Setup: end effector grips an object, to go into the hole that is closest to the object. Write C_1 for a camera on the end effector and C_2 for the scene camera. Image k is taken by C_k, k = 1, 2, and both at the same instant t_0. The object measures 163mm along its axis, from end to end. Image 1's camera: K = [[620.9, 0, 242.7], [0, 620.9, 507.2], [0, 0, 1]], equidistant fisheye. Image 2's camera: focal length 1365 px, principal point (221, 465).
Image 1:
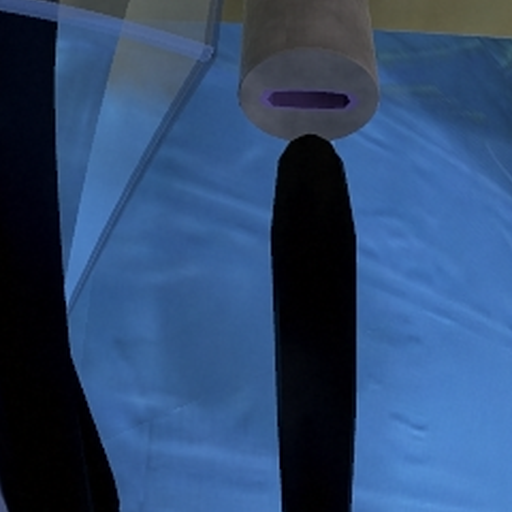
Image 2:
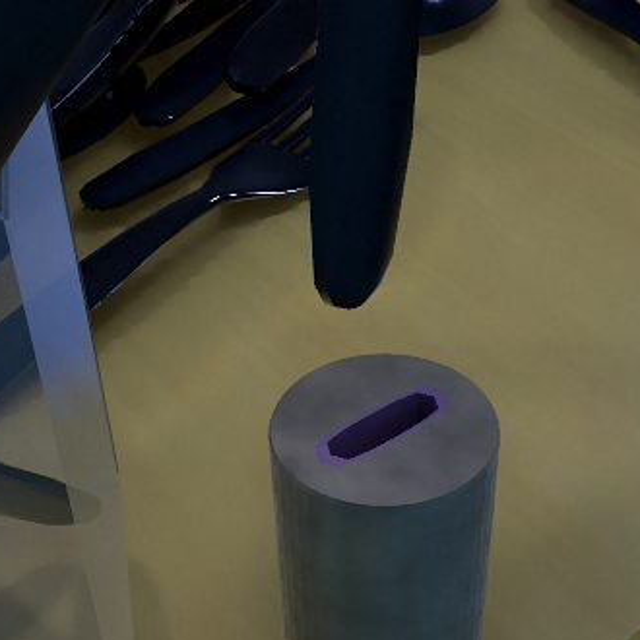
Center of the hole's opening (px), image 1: (309, 99)
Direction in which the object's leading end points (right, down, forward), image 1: [0.04, -1.00, 0.06]
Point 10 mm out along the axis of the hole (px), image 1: (310, 135)
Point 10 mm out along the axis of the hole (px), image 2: (383, 361)
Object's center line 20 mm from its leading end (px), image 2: (358, 153)

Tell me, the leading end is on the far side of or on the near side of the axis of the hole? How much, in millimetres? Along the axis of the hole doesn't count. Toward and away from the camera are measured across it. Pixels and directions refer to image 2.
4.1 mm to the far side

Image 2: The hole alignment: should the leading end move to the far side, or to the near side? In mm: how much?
4.1 mm to the near side
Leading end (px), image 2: (352, 300)

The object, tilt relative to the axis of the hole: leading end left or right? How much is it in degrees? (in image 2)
2.4 degrees left

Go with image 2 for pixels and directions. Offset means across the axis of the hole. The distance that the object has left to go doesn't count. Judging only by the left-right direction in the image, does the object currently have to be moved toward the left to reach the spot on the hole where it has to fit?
No

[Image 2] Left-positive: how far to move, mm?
-3.6 mm
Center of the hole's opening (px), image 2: (383, 425)
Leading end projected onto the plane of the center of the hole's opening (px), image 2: (353, 403)
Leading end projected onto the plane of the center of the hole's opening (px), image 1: (309, 80)
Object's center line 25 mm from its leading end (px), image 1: (311, 260)
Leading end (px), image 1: (310, 138)

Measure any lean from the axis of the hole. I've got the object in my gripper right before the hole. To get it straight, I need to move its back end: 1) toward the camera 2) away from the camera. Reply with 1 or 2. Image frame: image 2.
2

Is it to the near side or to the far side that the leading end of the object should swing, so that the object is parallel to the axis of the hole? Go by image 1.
Far side
